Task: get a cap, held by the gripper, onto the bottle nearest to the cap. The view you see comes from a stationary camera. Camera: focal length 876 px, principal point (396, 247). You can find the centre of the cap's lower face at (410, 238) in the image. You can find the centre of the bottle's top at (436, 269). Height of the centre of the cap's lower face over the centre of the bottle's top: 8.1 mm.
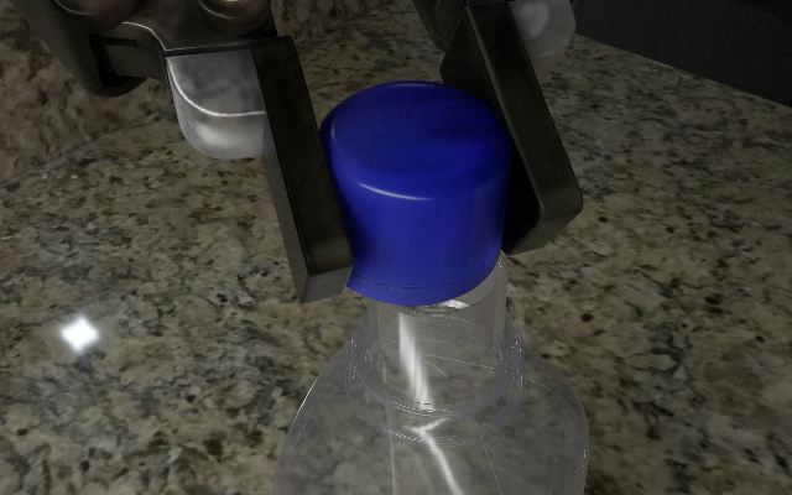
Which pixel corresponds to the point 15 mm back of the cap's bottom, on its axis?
(412, 170)
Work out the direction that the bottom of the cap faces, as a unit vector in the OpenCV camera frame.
[-0.02, 0.71, 0.71]
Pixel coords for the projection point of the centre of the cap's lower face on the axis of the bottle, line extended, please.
(437, 233)
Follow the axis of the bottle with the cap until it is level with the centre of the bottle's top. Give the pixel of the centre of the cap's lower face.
(410, 274)
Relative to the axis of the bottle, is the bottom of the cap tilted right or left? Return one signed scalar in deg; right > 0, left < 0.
-2
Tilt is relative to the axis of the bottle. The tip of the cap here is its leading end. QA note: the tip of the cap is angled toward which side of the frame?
Left
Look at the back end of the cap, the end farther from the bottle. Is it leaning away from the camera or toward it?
Toward it
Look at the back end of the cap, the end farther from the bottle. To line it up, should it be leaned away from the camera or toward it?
Away
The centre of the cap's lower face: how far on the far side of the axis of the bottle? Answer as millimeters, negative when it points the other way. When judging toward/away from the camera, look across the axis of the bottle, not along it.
-1
